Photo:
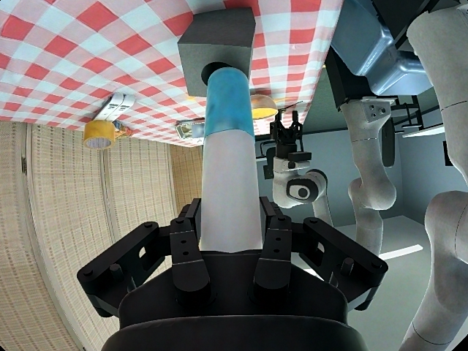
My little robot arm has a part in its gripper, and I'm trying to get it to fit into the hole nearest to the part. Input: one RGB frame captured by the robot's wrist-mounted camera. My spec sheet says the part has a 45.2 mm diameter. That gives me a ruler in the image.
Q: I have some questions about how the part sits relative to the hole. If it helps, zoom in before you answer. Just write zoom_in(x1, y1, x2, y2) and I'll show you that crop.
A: zoom_in(130, 10, 330, 210)
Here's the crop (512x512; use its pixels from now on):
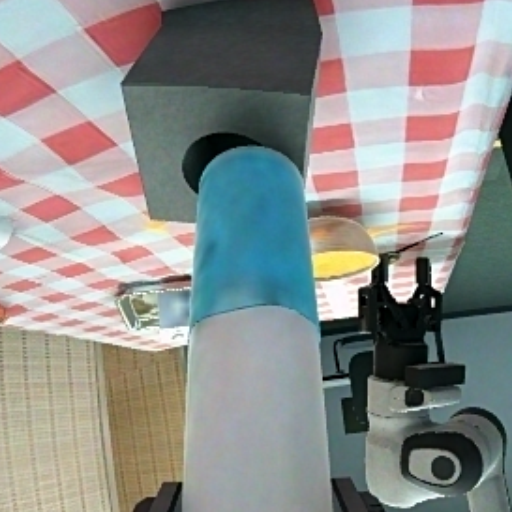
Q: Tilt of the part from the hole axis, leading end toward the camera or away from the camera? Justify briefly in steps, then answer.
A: Leading end at [251, 183]
50 mm back along its center line: [252, 265]
If it were straight, that would be at [228, 268]
The difference has a component of 7.3 px toward the camera
At about 1.6 px/mm, that's 7.3 / 1.6 = 4.6 mm
Its rear end leans asin(4.6 / 50) = 5° that way, so its leading end points away from the camera
Answer: away
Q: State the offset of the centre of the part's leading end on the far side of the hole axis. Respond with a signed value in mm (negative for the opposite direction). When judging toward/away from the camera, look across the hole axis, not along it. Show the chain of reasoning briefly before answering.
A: Leading end at [251, 183], hole at [231, 172]
Gap along the axis ≈ 6.1 mm
Pushed straight in, it lands at [253, 174]
Its miss has a component of 4.1 px toward the camera
Scale that way ≈ 1.61 px/mm
Offset = 4.1 / 1.61 = 2.5 mm
Answer: -2.5
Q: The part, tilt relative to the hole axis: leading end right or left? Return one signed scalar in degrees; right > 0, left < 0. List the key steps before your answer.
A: Leading end at [251, 183]
50 mm back along its center line: [252, 265]
If it were straight, that would be at [228, 268]
The difference has a component of 21.4 px right
At about 2.63 px/mm, that's 21.4 / 2.63 = 8.1 mm
Its rear end leans asin(8.1 / 50) = 9° that way, so its leading end points left
Answer: -9
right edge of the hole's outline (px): [281, 186]
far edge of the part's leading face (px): [241, 217]
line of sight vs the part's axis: 39°
